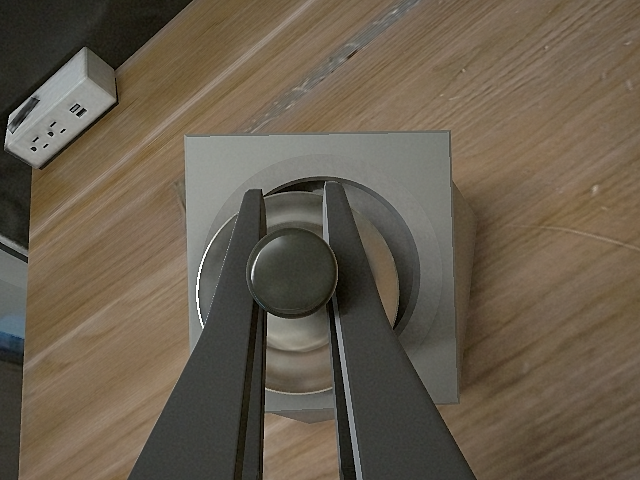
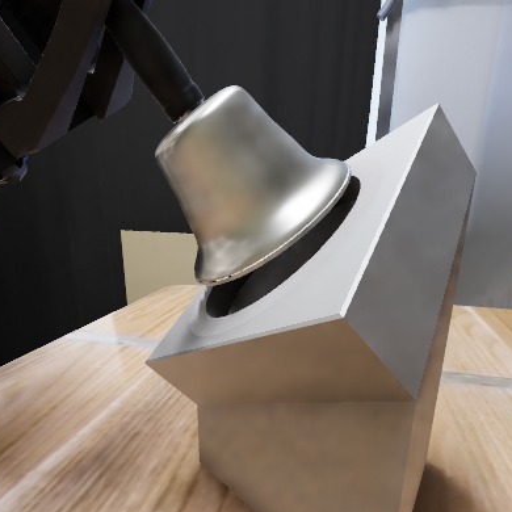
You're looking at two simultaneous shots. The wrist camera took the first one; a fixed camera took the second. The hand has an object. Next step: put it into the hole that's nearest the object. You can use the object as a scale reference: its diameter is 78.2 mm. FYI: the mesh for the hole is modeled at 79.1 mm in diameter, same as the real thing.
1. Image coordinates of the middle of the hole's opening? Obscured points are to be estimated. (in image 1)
(323, 274)
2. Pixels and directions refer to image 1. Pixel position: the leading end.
(298, 290)
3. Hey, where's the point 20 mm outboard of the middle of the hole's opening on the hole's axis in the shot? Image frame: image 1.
(326, 277)
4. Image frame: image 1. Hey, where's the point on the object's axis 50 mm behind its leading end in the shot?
(296, 287)
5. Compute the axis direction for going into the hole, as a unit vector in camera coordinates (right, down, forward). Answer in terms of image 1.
[-0.06, 0.02, 1.00]
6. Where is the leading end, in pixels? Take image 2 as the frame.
(269, 223)
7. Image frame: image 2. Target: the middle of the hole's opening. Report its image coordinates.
(276, 243)
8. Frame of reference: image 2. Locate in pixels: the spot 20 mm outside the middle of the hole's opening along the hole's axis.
(243, 205)
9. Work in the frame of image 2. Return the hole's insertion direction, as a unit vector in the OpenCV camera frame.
[0.64, 0.66, 0.39]
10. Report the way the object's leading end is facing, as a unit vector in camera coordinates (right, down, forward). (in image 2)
[0.56, 0.69, 0.45]
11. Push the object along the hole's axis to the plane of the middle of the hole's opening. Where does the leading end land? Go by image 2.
(278, 233)
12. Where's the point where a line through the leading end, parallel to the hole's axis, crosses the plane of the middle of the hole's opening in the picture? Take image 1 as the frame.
(298, 289)
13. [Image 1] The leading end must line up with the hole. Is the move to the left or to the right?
Right
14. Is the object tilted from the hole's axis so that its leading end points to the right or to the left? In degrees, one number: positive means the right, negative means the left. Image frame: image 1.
2
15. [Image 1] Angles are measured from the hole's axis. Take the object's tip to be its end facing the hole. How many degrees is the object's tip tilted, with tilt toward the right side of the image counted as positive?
2°
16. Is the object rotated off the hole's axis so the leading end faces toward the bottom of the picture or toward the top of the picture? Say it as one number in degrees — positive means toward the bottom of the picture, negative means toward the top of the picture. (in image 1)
6
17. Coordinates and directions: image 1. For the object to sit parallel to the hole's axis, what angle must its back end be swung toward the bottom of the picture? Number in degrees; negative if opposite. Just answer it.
6
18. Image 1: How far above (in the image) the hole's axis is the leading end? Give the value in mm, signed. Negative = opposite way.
-6.0
